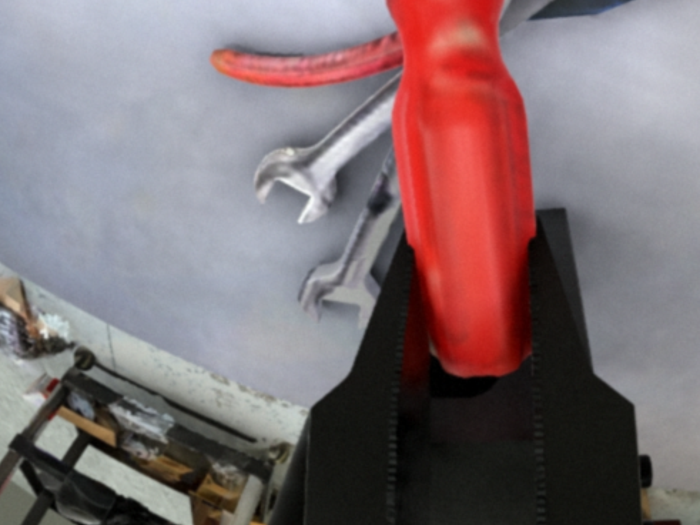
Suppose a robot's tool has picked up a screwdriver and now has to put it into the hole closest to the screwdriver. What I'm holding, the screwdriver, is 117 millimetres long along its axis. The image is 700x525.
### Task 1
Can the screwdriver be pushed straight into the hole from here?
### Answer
No. Swing the screwdriver's rear end 3° left and 12° towards the camera, pivoting on its leading end. Move the screwdriver 0.005 m left and 0.013 m away from the camera. Then guide it straight in.
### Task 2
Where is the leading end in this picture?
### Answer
[485, 358]
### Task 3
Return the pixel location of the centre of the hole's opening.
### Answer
[458, 360]
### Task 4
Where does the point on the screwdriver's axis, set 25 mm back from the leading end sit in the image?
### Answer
[471, 227]
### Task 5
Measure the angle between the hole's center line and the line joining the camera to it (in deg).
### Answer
46
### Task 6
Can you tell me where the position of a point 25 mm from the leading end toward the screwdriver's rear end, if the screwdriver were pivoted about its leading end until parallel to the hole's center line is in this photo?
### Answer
[467, 242]
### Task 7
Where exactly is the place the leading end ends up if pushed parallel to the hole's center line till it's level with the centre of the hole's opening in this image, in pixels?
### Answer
[492, 400]
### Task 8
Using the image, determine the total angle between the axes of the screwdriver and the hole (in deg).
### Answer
13
